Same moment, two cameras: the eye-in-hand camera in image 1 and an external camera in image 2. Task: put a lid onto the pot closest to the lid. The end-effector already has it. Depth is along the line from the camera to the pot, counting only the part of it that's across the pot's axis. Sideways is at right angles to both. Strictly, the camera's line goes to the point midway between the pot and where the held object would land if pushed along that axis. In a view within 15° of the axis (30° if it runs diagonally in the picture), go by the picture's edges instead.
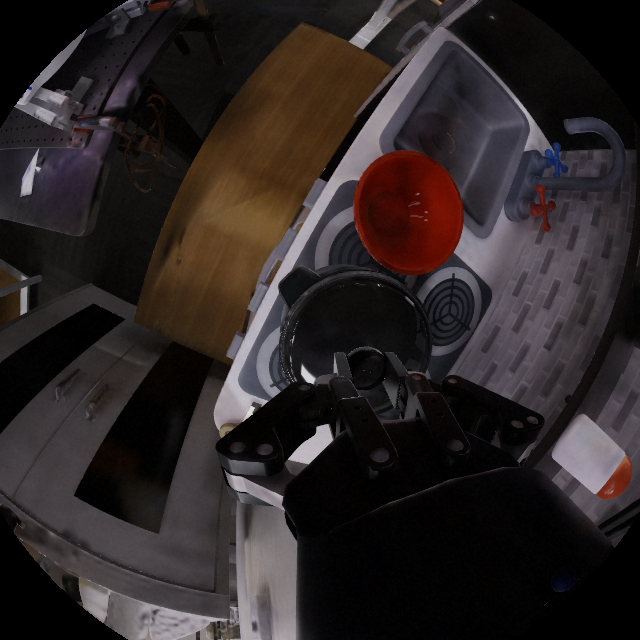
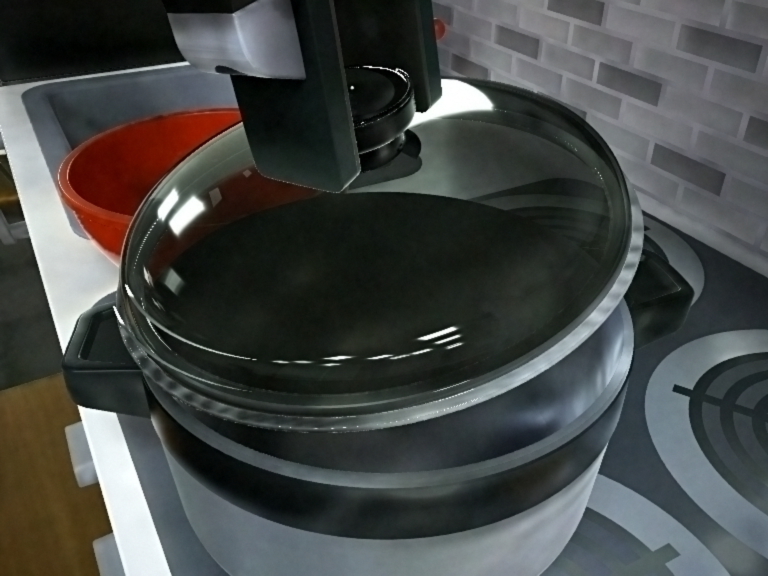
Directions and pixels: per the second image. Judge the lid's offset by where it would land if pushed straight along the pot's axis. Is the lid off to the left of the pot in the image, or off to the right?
It's off to the left.
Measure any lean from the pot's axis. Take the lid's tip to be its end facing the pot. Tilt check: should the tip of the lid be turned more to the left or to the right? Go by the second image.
left
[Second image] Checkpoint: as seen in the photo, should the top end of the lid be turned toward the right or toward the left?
right
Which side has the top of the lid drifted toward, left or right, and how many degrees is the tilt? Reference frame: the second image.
Left, 9.8°
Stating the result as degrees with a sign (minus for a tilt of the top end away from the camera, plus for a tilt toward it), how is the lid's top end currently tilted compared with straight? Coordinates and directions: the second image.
+6.3°
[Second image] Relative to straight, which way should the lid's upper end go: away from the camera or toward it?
Its upper end should go away from the camera.
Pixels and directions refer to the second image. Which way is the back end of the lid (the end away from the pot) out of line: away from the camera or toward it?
Toward it
